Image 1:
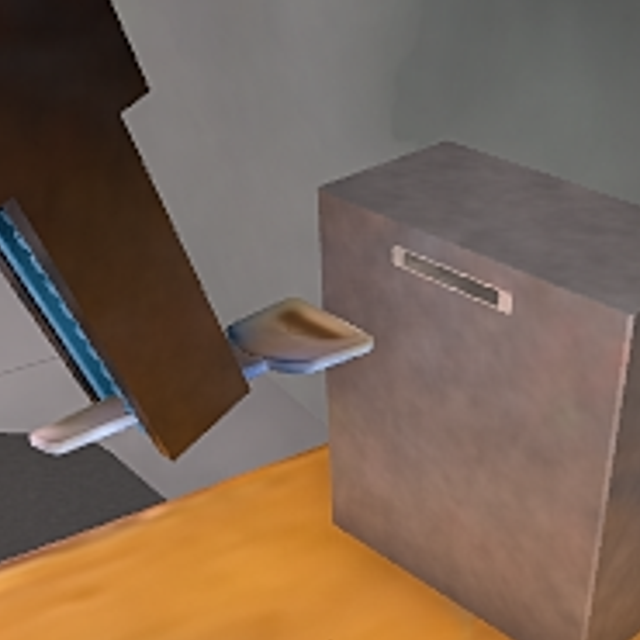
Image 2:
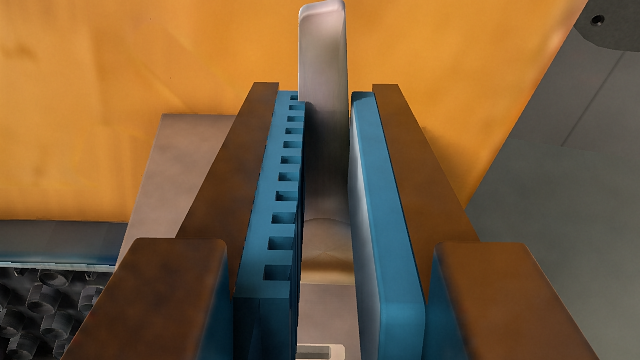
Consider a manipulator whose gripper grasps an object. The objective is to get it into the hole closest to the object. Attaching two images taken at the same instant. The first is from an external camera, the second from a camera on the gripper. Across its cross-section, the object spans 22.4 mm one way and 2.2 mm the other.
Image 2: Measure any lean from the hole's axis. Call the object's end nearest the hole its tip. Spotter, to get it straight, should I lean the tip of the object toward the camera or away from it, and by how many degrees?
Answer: Toward the camera, 2°
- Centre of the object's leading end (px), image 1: (335, 319)
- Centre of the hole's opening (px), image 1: (449, 278)
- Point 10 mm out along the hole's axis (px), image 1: (410, 296)

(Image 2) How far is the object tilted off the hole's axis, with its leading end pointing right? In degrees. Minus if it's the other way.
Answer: +1
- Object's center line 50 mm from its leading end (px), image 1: (94, 420)
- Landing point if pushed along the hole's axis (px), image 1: (409, 285)
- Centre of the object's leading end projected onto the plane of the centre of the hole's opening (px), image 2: (323, 331)

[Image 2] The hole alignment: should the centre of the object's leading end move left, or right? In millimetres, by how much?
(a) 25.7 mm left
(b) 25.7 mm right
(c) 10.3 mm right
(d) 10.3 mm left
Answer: d

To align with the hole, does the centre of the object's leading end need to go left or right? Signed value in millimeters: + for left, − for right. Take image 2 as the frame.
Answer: +10.3
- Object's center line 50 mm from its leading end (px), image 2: (327, 71)
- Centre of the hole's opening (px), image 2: (275, 351)

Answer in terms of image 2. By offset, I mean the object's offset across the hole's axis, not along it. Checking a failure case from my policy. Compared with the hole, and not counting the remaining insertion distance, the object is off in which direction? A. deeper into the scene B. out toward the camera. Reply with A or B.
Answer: A

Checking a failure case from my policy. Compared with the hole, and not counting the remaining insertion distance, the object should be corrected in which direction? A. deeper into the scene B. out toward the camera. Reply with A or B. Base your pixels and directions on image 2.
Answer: B
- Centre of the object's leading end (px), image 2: (325, 281)
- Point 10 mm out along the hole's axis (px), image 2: (272, 326)
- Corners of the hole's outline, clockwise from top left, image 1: (403, 250), (500, 291), (498, 307), (403, 266)
